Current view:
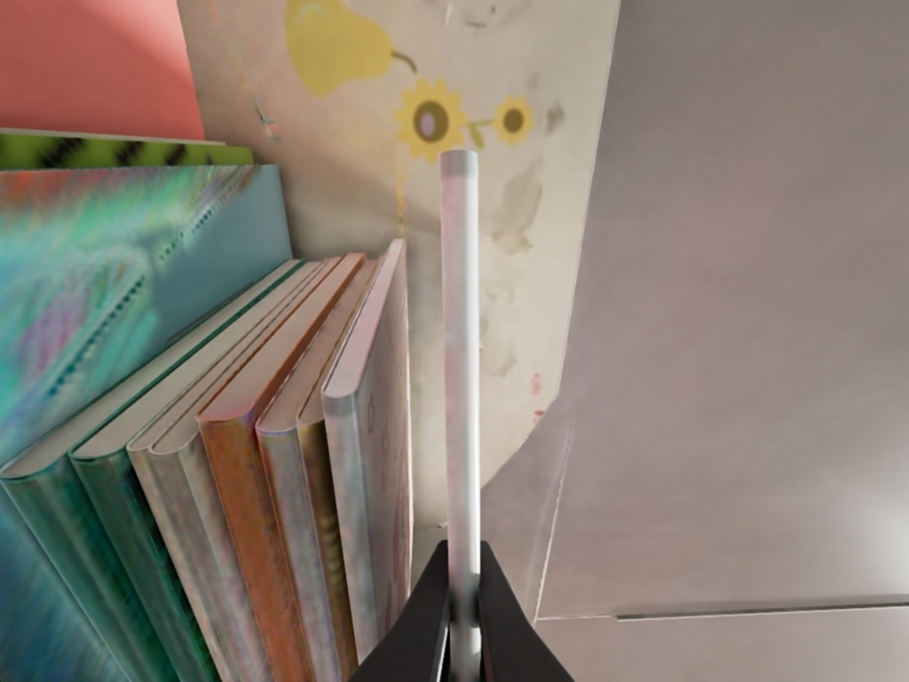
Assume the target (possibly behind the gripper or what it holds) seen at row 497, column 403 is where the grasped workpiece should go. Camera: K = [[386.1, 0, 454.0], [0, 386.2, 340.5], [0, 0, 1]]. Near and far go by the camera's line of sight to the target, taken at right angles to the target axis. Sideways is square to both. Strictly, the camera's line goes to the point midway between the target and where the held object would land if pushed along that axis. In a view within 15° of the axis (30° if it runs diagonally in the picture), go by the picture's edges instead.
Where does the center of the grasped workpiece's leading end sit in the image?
[457, 491]
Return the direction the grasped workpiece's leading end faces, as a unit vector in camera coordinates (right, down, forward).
[-1.00, 0.01, 0.03]
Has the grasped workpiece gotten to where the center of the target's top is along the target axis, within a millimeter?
No
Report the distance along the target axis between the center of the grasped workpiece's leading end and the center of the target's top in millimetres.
23.6 mm
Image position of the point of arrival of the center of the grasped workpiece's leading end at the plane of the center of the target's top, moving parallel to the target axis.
[398, 492]
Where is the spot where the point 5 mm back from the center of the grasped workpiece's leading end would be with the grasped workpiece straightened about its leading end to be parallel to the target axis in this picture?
[469, 491]
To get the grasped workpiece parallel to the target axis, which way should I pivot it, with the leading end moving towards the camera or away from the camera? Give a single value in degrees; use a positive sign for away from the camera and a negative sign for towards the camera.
-5.2
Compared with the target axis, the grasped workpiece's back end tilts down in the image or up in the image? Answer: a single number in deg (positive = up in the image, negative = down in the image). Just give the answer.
-1.2
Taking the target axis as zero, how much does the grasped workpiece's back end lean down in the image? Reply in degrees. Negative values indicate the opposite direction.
1.2
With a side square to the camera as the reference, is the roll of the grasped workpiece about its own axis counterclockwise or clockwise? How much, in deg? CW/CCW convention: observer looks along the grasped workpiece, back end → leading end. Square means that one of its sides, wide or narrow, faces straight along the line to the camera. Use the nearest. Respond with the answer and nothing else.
31.3 degrees counterclockwise
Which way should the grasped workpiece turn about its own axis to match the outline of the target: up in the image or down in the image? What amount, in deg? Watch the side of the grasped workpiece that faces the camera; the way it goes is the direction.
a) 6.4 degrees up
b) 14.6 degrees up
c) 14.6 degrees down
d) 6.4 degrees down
c
